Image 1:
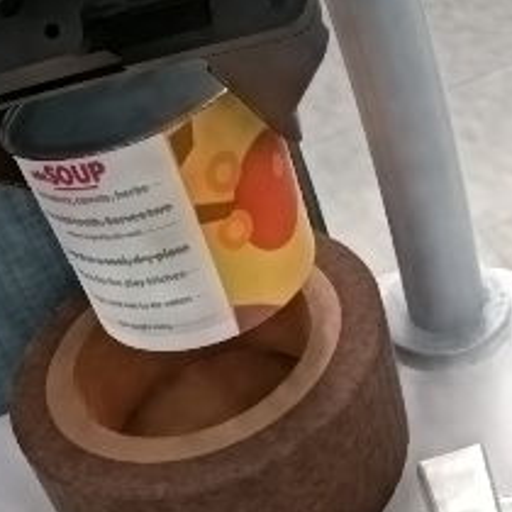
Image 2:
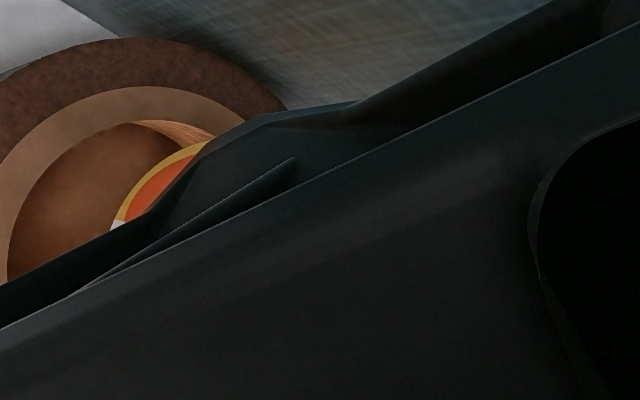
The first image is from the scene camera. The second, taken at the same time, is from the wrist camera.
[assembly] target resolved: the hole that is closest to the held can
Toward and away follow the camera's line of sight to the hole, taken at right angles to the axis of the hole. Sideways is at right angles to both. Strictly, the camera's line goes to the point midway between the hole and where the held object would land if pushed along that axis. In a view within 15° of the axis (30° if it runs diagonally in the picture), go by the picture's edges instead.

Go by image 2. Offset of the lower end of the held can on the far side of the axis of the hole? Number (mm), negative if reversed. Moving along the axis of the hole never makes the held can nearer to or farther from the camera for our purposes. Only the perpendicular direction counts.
10
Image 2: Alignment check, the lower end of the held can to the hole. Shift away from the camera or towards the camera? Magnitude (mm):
Towards, 10 mm
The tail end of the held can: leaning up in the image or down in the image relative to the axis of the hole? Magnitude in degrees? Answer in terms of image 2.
Up, 1°
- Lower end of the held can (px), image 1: (204, 272)
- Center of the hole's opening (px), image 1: (189, 343)
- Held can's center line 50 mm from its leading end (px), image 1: (133, 101)
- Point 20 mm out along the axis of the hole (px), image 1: (165, 283)
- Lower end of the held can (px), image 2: (230, 268)
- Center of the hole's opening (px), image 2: (158, 259)
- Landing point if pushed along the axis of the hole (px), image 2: (201, 256)
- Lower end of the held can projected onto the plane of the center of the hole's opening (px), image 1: (222, 318)
